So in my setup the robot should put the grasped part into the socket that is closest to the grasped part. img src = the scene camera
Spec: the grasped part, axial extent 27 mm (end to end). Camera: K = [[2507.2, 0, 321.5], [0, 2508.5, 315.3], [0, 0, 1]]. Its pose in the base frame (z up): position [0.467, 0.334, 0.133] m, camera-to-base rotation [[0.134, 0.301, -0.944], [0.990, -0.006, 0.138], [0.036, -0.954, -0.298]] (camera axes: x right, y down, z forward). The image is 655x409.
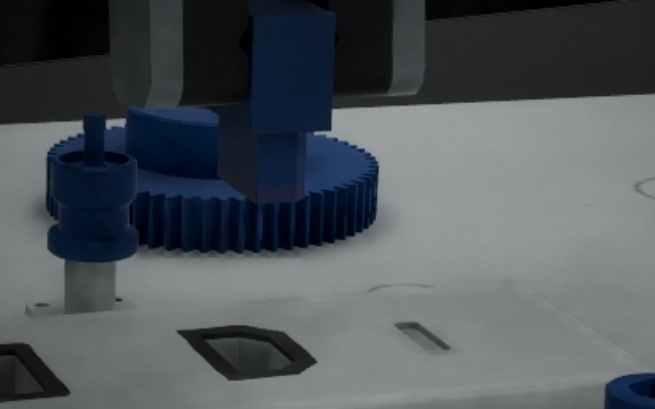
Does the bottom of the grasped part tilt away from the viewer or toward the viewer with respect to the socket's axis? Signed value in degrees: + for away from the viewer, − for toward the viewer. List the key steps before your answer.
If it were straight, the grasped part would be seen about 75° from end-on
It's seen about 76° from end-on
Its upper end leans 76 - 75 = 1° away from the viewer, so its bottom points toward the viewer
Answer: -1
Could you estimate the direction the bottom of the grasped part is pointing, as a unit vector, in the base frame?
[0.01, 0.00, -1.00]
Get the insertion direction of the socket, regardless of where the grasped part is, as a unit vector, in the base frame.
[0.00, 0.00, -1.00]
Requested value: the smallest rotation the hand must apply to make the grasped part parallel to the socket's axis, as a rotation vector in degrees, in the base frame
[0, 1, 0]
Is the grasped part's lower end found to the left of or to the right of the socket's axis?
Right
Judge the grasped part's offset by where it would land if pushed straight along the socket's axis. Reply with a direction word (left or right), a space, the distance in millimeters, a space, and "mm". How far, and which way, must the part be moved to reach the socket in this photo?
left 1.0 mm
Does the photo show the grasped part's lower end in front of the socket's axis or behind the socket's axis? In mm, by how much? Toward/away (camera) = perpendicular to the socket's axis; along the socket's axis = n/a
In front, 3.3 mm
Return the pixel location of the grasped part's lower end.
[262, 188]
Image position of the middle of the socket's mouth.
[250, 350]
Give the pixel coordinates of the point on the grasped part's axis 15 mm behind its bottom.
[265, 85]
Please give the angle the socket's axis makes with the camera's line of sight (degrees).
72 degrees
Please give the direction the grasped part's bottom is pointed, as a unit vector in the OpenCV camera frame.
[-0.03, 0.96, 0.29]
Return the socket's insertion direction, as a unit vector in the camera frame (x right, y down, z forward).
[-0.04, 0.95, 0.30]
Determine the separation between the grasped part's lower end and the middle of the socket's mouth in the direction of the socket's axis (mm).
25.4 mm
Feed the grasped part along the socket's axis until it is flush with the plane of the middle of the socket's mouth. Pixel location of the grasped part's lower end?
[257, 358]
